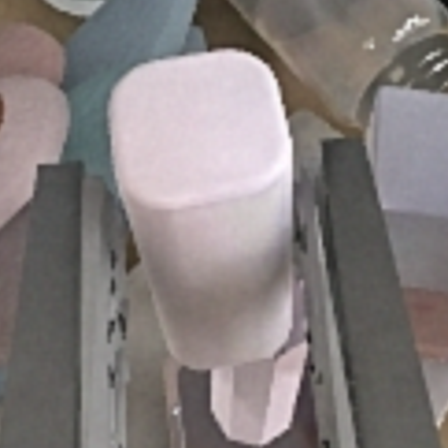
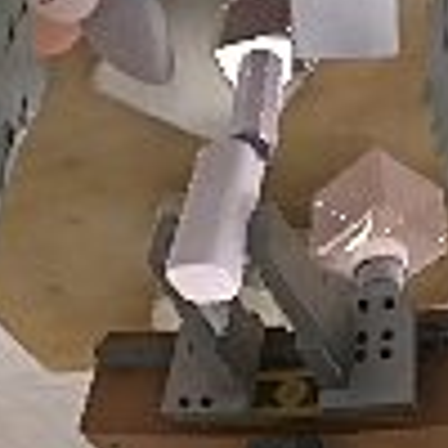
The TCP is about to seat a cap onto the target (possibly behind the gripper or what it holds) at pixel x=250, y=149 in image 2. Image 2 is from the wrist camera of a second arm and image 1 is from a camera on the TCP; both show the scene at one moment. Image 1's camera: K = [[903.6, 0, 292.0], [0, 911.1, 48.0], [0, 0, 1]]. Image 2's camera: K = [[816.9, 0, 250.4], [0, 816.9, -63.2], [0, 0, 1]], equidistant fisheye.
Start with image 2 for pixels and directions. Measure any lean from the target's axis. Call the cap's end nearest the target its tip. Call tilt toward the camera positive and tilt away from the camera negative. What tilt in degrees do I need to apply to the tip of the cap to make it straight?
-2°
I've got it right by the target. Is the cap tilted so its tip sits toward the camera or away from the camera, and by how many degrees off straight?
Tip toward the camera, 2°
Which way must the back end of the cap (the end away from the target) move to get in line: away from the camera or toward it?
Toward it
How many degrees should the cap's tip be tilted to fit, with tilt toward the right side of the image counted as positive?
-3°
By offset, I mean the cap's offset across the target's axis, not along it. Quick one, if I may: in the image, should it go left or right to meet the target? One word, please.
right
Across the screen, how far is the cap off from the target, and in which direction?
4.7 mm to the left
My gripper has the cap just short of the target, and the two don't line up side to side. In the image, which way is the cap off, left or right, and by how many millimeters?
Left, 4.7 mm
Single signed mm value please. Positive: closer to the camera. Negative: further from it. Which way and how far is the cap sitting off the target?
-2.9
